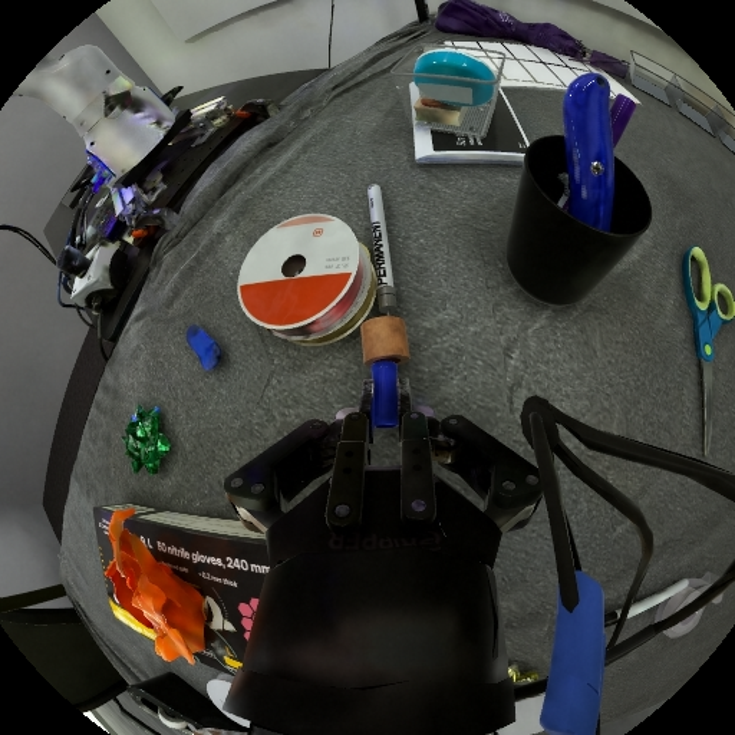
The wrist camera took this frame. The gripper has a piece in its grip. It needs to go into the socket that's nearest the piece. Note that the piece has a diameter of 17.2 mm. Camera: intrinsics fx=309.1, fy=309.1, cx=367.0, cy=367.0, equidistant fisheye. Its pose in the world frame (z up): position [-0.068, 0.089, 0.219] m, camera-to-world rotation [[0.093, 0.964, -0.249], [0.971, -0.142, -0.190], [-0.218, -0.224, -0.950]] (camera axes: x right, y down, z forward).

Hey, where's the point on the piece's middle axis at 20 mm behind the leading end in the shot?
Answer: [385, 394]
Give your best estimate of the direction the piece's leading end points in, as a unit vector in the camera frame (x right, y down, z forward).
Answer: [-0.02, -0.94, 0.33]
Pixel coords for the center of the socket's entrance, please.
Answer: [387, 361]
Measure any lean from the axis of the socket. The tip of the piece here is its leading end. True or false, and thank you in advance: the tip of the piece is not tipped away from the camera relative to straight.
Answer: False
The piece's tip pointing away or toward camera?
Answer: away
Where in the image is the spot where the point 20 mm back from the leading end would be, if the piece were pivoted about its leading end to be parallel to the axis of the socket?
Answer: [387, 395]
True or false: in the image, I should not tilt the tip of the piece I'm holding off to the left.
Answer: False
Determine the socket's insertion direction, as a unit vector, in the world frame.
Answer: [-1.00, 0.00, 0.00]
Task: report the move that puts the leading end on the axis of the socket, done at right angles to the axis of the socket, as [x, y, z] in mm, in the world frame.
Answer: [0.0, 2.3, 1.6]
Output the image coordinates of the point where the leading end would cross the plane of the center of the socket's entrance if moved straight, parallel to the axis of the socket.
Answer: [384, 362]
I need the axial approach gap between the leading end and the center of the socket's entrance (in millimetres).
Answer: 1.5
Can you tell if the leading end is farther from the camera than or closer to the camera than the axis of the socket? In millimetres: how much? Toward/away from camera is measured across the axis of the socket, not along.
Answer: Unclear from this view: somewhere between 6.0 mm closer and 9.0 mm farther. I'd look again from closer, or from another side.
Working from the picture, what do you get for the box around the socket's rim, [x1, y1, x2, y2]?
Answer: [373, 357, 400, 365]
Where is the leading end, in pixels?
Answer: [384, 365]
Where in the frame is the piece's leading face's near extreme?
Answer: [383, 360]
